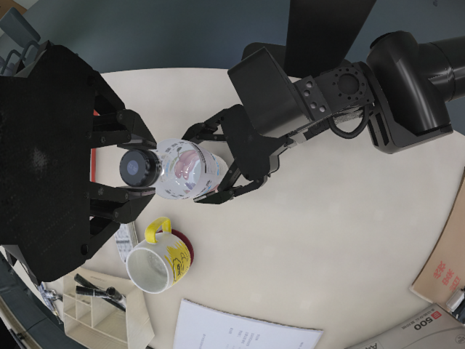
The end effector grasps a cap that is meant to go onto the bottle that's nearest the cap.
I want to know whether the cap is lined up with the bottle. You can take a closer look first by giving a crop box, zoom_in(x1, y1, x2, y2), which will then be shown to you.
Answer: zoom_in(100, 120, 200, 220)
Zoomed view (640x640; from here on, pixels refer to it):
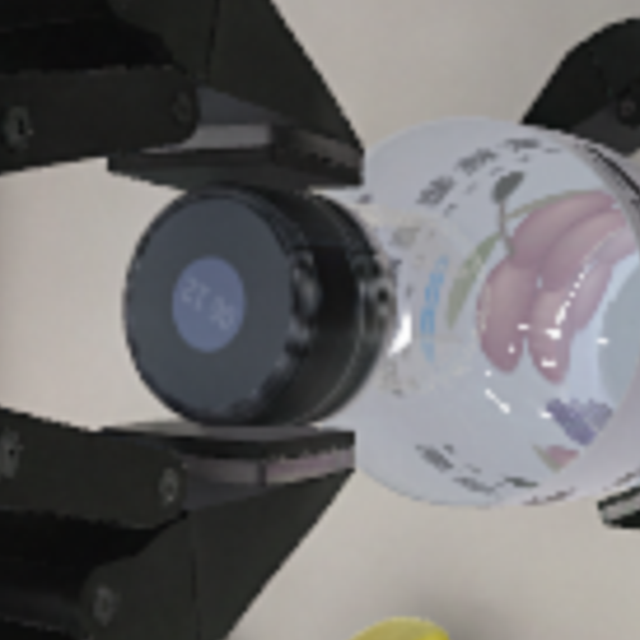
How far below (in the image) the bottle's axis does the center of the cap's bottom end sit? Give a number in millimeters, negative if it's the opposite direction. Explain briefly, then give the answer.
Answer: Leading end at (297, 308), bottle at (335, 291)
Gap along the axis ≈ 2.2 mm
Pushed straight on, it lands at (306, 309)
Its miss has a component of 21.5 px toward the bottom of the picture
Scale that way ≈ 7.37 px/mm
Offset = 21.5 / 7.37 = 2.9 mm
Answer: 2.9
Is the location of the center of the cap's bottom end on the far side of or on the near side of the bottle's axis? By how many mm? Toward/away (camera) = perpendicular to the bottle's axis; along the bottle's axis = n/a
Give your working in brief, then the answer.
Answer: Leading end at (297, 308), bottle at (335, 291)
Gap along the axis ≈ 2.2 mm
Pushed straight on, it lands at (306, 309)
Its miss has a component of 26.7 px to the far side
Scale that way ≈ 6.1 px/mm
Offset = 26.7 / 6.1 = 4.4 mm
Answer: 4.4 mm to the far side
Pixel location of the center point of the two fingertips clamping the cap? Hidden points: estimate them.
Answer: (269, 307)
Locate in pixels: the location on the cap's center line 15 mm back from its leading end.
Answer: (233, 304)
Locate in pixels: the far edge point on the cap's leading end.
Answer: (206, 297)
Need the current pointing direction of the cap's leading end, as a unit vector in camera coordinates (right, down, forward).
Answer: [0.16, 0.01, 0.99]
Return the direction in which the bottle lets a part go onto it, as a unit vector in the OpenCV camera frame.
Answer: [0.16, 0.03, 0.99]
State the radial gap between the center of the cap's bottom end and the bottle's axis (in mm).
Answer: 5.3
